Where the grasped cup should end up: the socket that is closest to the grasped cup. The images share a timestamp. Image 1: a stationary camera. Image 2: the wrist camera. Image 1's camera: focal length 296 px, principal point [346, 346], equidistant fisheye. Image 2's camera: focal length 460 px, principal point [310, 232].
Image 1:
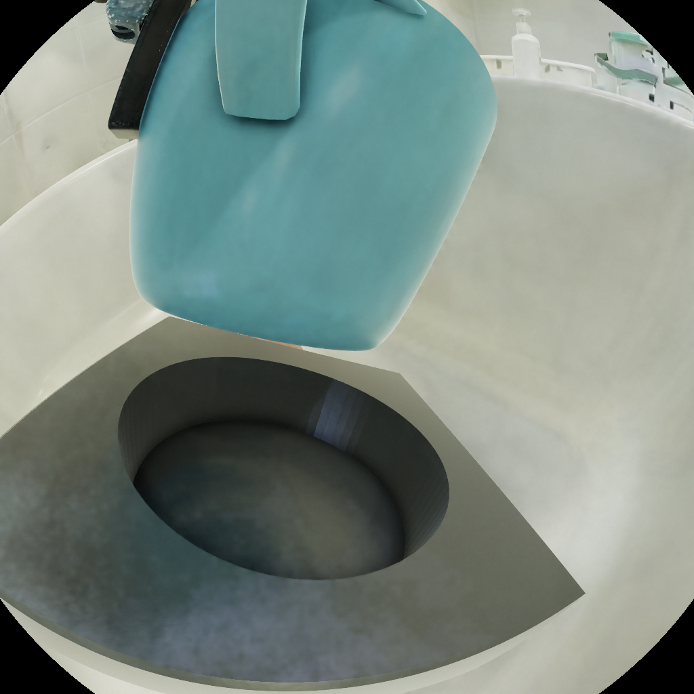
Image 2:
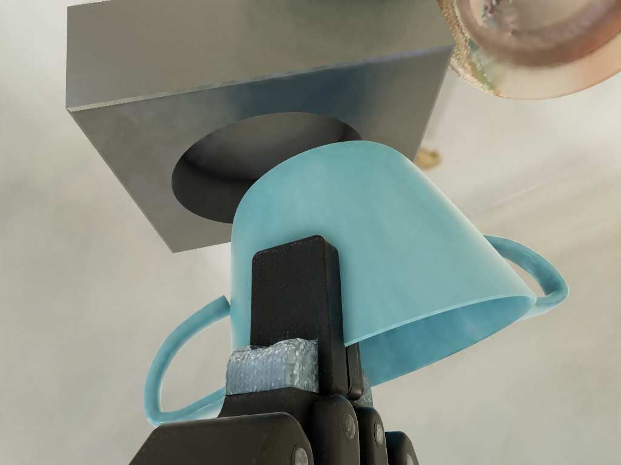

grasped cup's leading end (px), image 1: [258, 316]
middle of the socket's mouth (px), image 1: [292, 425]
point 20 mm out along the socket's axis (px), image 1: [313, 350]
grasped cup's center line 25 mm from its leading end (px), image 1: [281, 225]
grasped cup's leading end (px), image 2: [319, 196]
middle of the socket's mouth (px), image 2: [272, 177]
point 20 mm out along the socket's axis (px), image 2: [280, 219]
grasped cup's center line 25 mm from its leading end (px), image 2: [342, 253]
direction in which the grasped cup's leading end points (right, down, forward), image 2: [-0.32, -0.85, 0.43]
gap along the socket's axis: 21 mm
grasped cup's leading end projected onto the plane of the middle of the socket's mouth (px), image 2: [308, 151]
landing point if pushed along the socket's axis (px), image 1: [242, 385]
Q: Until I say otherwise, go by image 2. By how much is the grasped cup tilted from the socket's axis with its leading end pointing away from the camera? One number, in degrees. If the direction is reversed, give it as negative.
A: 1.1
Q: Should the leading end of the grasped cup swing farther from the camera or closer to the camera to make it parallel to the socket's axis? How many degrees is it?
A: 1.1° closer
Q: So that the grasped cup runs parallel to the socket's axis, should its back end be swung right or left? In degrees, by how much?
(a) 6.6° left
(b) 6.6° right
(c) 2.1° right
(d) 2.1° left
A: a
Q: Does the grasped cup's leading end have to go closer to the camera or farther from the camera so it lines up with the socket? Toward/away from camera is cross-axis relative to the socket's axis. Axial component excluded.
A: farther
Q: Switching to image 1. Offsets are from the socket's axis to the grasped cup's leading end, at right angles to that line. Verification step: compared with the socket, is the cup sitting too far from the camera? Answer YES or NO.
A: YES
